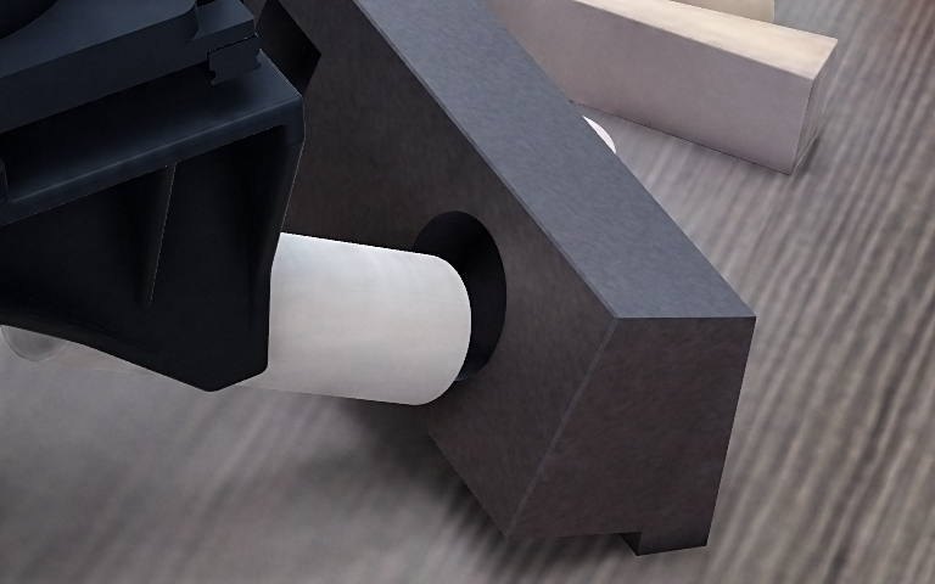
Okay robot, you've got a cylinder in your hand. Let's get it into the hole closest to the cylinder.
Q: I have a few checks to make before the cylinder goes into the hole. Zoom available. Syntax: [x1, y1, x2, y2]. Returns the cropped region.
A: [180, 114, 650, 584]
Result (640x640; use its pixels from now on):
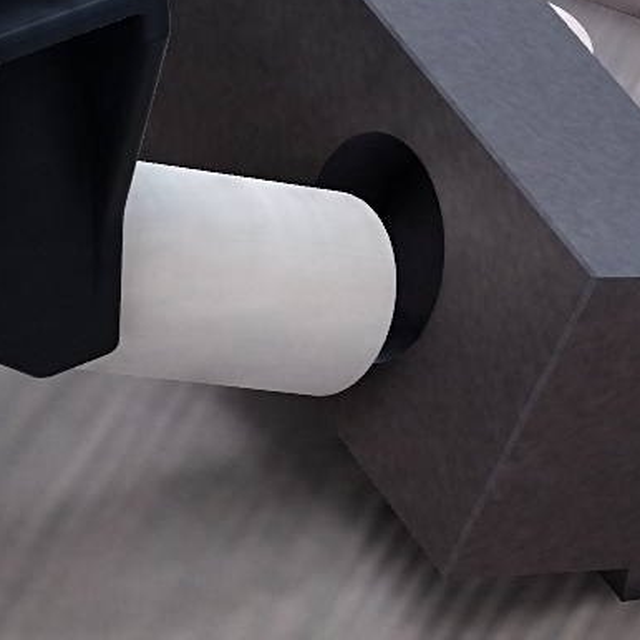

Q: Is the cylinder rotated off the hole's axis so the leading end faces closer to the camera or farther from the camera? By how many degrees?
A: 4° farther

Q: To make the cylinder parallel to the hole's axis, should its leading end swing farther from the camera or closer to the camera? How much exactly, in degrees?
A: 4° closer

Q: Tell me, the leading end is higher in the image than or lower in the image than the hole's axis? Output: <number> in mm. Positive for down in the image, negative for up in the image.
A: 6.6

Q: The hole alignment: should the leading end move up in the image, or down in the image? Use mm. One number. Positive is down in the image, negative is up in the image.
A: -6.6

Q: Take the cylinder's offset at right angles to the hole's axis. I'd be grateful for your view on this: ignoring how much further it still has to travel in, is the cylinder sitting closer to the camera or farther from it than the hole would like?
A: farther

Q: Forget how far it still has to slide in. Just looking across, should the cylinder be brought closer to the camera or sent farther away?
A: closer

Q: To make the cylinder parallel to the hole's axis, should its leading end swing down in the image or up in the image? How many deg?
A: 6° up

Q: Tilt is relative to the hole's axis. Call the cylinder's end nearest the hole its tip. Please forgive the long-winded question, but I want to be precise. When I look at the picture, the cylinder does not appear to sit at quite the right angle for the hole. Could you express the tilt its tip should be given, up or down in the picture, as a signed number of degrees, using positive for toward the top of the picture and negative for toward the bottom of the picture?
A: +6°

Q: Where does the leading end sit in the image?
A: (328, 293)

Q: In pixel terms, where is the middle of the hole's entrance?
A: (372, 247)

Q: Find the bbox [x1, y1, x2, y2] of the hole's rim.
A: [303, 131, 444, 362]

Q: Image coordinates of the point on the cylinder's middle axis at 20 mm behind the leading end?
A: (220, 279)

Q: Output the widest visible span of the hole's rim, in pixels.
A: 231

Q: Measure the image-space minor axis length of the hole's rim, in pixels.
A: 141

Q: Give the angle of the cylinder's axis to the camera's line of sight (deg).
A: 49

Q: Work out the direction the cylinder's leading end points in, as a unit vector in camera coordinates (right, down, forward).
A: [0.74, 0.11, 0.66]

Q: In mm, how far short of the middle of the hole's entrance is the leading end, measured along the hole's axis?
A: 5.2 mm

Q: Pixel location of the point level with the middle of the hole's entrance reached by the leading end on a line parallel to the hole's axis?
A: (357, 293)

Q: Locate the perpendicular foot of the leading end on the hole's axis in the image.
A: (343, 247)
